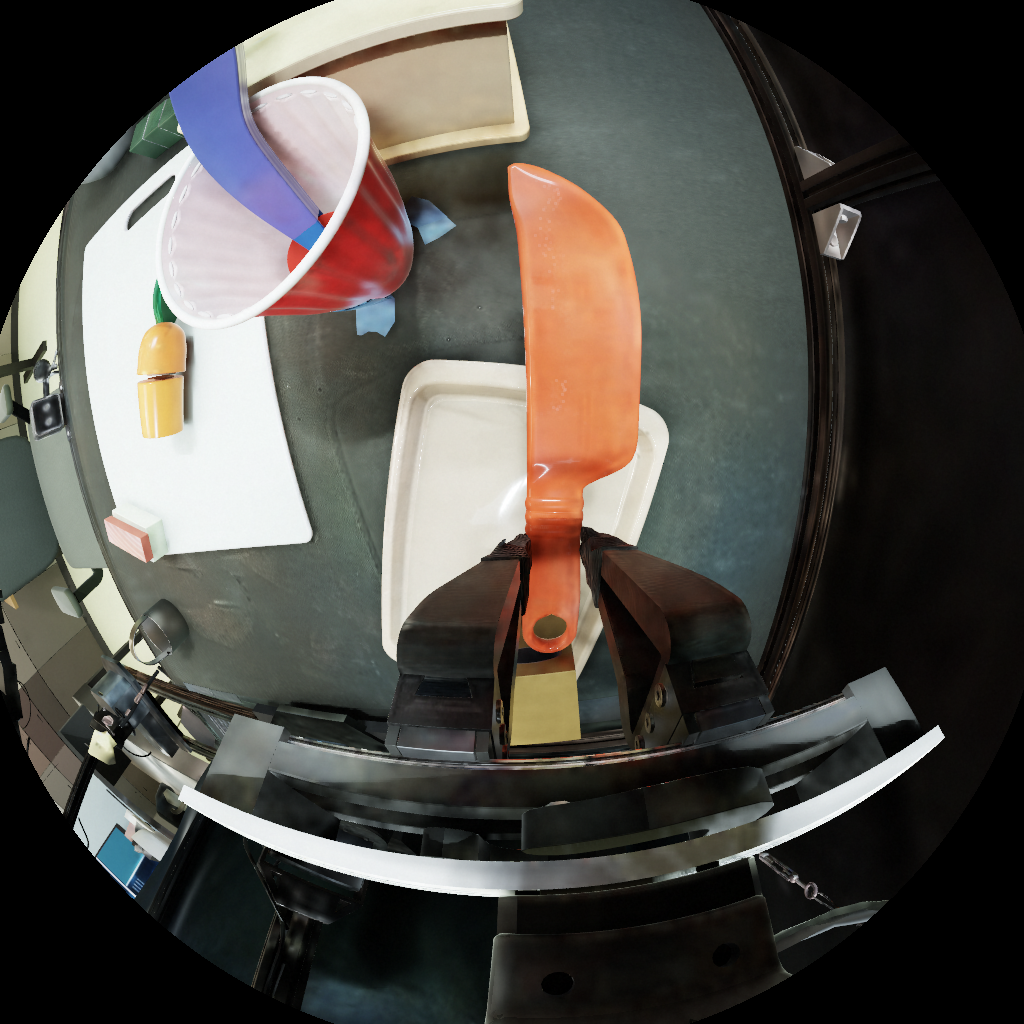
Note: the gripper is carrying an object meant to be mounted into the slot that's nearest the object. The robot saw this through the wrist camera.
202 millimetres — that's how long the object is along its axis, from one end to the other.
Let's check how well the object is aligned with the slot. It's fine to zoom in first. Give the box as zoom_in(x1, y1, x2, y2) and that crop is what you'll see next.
zoom_in(360, 460, 640, 740)
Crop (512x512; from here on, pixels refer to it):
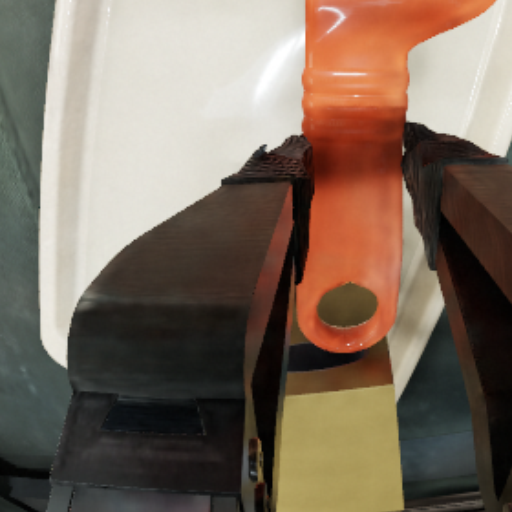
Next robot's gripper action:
Swing the object's rear end 10° to the left and 4° away from the viewer, pivoting on its leading end. Move the object 9 mm to the left. Then guide it straight in.
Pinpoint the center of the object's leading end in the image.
(342, 346)
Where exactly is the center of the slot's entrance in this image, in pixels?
(310, 356)
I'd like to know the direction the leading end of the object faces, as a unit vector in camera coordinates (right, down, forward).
[-0.01, 0.91, 0.42]
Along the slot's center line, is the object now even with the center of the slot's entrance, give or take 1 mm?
Yes
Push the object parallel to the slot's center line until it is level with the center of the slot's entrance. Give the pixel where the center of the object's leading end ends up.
(343, 348)
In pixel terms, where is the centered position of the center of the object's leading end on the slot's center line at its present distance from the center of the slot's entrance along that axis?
(310, 354)
